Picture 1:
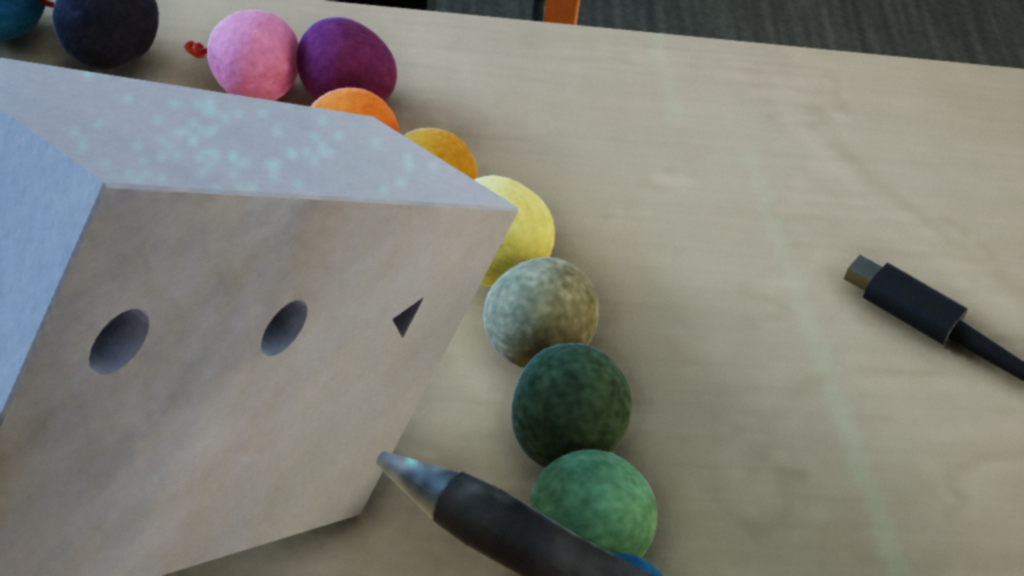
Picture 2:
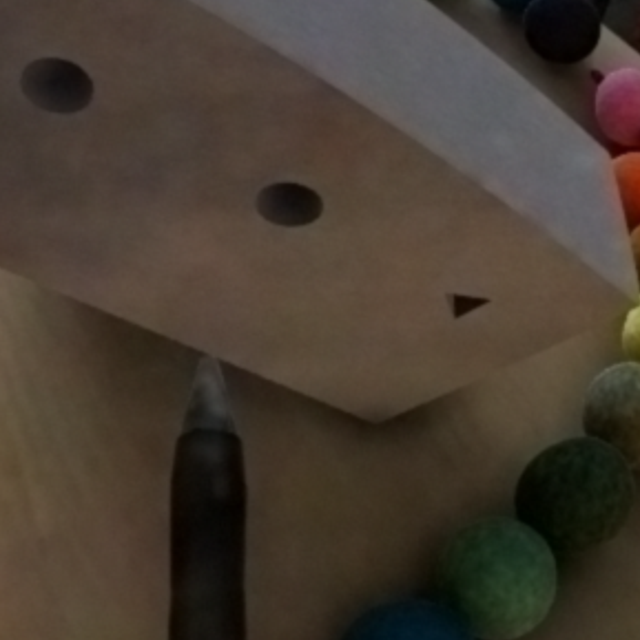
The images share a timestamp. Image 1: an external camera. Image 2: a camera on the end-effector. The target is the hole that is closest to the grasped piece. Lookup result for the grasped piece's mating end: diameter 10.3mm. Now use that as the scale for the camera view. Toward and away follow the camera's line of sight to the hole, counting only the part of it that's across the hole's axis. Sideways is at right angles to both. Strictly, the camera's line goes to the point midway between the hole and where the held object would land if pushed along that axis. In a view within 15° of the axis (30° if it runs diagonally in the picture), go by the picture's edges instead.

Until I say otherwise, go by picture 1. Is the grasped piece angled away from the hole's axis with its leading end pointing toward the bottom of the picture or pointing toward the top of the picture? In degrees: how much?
Down, 6°

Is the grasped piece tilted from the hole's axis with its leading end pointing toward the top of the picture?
No

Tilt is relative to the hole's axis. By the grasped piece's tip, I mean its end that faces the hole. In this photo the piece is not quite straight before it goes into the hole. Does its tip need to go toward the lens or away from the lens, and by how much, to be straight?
Away from the lens, 3°

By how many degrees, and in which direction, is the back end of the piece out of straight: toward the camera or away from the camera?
3°, away from the camera

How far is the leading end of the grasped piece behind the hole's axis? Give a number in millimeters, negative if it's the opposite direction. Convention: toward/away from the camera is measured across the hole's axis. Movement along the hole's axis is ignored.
-5.4

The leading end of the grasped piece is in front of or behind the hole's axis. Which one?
In front

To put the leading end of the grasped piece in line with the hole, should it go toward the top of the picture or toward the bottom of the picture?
Up

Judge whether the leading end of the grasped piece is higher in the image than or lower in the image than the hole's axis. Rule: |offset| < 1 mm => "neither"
Lower
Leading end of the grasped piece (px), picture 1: (379, 457)
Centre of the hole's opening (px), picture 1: (284, 328)
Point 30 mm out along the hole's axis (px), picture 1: (418, 424)
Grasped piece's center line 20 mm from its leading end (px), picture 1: (486, 518)
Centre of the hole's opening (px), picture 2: (289, 205)
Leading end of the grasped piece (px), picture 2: (208, 359)
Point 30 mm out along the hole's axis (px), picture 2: (275, 365)
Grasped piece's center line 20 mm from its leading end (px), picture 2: (209, 489)
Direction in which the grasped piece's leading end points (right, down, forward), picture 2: [-0.02, -0.88, 0.47]
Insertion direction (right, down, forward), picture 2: [0.10, -0.88, 0.46]
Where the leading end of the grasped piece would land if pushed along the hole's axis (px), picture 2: (230, 200)
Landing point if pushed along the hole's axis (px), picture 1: (244, 357)

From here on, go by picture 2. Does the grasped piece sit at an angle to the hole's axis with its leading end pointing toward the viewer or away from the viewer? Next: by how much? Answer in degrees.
Away, 1°
